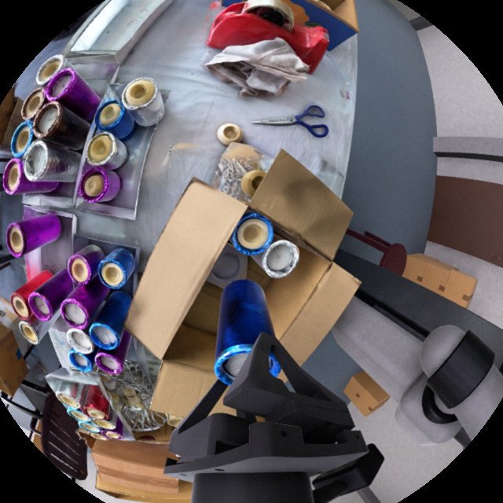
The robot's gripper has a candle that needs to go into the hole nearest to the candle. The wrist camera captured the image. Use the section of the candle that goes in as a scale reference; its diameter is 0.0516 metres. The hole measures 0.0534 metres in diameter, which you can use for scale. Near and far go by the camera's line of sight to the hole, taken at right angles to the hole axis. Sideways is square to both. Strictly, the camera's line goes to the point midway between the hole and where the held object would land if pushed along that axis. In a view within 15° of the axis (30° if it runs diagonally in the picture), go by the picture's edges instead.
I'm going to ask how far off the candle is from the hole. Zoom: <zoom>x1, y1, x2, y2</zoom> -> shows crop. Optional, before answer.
<zoom>170, 240, 320, 390</zoom>
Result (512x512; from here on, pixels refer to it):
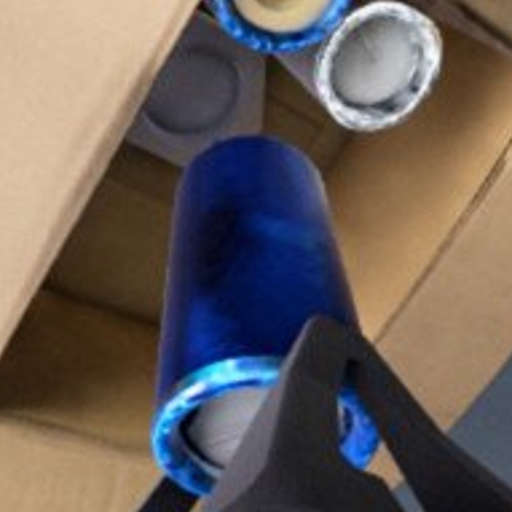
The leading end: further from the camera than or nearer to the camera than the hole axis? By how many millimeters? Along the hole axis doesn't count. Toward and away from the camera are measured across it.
2.1 mm nearer
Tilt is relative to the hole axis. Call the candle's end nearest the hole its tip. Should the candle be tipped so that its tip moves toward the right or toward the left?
Its tip should move toward the left.
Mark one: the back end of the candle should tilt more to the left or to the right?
right
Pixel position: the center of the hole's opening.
[193, 96]
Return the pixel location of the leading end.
[250, 198]
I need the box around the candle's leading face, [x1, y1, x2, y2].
[177, 133, 322, 256]
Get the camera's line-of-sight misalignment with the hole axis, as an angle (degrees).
23
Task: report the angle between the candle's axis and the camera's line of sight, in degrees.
32
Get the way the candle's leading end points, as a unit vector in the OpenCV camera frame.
[-0.07, -0.32, 0.95]
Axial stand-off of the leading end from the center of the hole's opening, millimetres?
Hard to tell at this size: probably 83 to 118 mm. A closer look would settle it.
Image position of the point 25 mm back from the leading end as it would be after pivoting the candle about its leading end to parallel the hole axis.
[270, 235]
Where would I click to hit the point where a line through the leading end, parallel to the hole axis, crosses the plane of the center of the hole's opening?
[193, 92]
